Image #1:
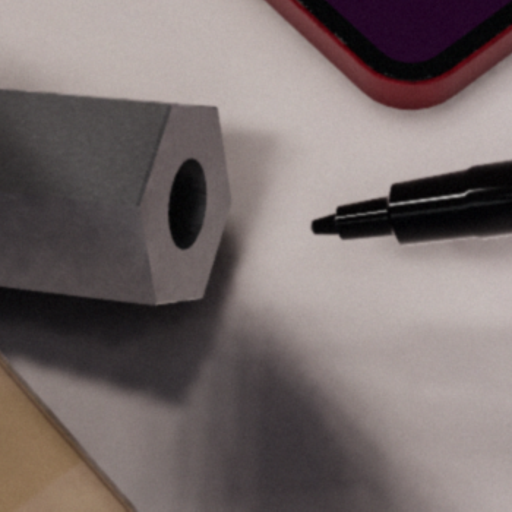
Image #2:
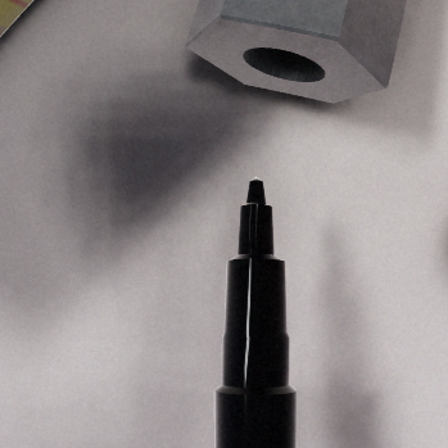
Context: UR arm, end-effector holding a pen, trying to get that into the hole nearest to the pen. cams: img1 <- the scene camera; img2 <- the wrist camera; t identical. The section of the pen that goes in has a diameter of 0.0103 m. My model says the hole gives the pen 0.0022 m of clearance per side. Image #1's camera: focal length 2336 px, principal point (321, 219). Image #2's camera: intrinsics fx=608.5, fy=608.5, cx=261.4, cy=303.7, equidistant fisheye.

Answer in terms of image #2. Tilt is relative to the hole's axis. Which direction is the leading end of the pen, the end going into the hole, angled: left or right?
left
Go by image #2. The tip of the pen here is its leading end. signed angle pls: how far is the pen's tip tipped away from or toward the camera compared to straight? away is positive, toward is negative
+5°
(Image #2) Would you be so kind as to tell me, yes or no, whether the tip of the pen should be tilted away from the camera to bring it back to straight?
No
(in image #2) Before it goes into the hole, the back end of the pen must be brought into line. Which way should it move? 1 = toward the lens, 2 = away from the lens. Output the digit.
2
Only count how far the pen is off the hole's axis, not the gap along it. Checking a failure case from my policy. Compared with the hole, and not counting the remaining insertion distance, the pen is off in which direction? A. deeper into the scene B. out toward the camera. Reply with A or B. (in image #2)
A
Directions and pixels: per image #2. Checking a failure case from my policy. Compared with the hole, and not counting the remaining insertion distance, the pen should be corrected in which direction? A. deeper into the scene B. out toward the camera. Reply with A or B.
B
